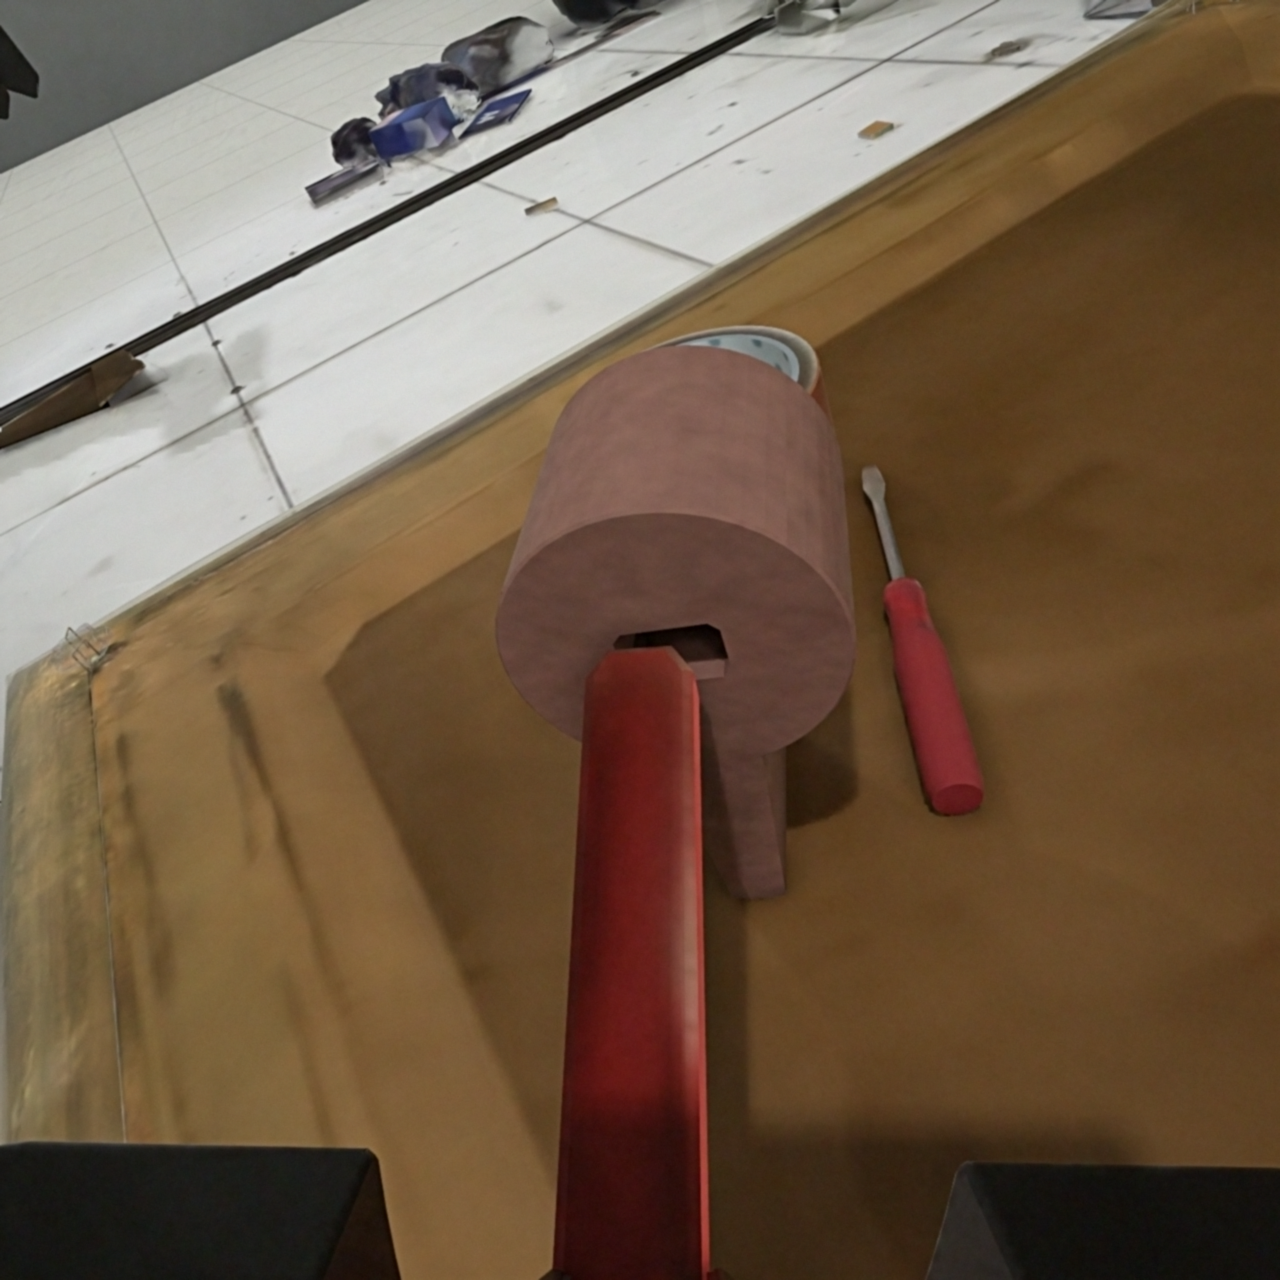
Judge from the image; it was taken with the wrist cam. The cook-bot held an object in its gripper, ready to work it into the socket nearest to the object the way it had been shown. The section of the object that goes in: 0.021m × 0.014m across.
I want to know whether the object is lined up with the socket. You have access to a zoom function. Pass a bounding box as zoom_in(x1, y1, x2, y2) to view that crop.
zoom_in(340, 460, 950, 1070)
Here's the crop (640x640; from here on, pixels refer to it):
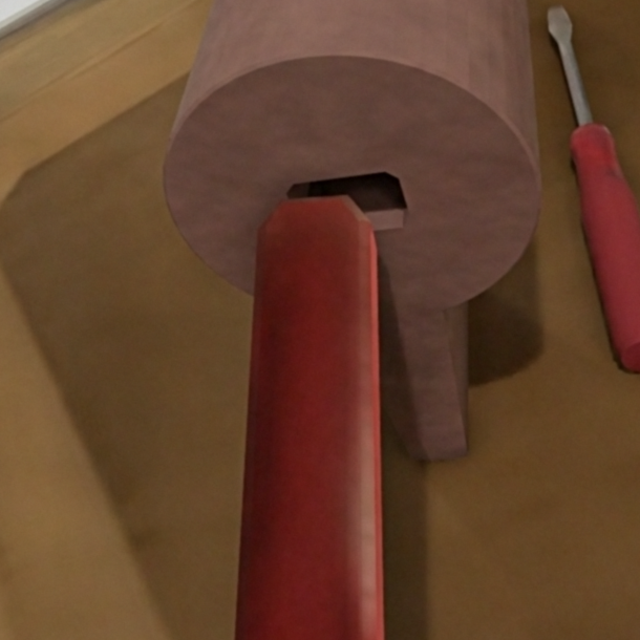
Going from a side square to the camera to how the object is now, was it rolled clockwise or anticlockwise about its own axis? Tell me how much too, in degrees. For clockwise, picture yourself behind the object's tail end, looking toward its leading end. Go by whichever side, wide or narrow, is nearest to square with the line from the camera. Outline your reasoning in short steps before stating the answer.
Across its leading end, its midline runs from (281,213) to (356,208)
Square to the camera, that would run from (280,210) to (356,212)
So it's rolled about 10° anticlockwise
Answer: Anticlockwise, 10°
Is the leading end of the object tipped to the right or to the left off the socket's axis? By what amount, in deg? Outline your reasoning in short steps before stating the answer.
Leading end at (318,211)
50 mm back along its center line: (311,475)
If it were straight, that would be at (284,443)
The difference has a component of 29.9 px to the right
At about 6.38 px/mm, that's 29.9 / 6.38 = 4.7 mm
Its tail end leans asin(4.7 / 50) = 5° that way, so its leading end points to the left
Answer: Left, 5°
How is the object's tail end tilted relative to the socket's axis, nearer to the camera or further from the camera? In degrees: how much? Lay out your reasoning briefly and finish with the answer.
Leading end at (318,211)
50 mm back along its center line: (311,475)
If it were straight, that would be at (284,443)
The difference has a component of 36.2 px further from the camera
At about 3.36 px/mm, that's 36.2 / 3.36 = 10.8 mm
Its tail end leans asin(10.8 / 50) = 12° that way, so its leading end points nearer to the camera
Answer: Further, 12°
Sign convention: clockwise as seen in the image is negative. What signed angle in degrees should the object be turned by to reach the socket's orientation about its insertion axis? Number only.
8
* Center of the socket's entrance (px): (348,205)
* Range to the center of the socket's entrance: 19.1 cm
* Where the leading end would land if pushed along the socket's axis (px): (319,203)
